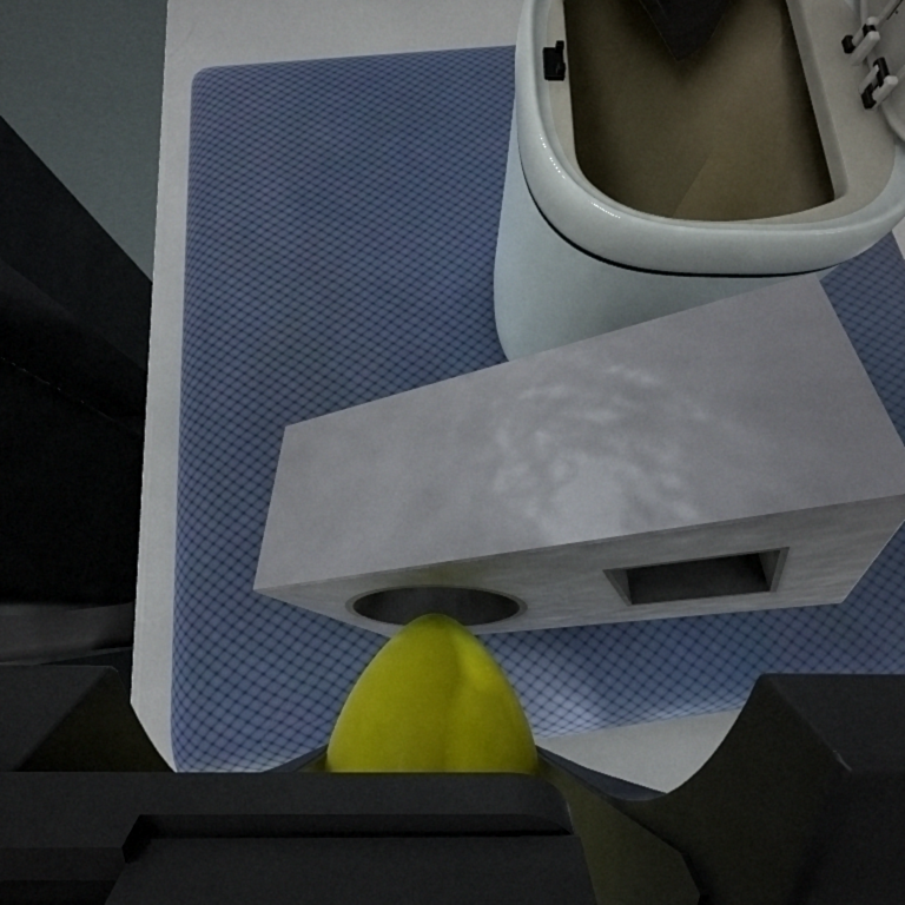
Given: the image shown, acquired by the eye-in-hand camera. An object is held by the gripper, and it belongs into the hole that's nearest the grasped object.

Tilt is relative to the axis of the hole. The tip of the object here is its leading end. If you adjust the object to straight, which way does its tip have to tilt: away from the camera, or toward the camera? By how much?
Toward the camera, 10 degrees
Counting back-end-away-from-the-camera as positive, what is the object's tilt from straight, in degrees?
-10 degrees
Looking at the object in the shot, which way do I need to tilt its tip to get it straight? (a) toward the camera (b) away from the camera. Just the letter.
a
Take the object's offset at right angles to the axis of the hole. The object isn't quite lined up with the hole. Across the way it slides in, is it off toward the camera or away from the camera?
toward
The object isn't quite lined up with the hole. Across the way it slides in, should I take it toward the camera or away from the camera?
away
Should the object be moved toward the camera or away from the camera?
away from the camera
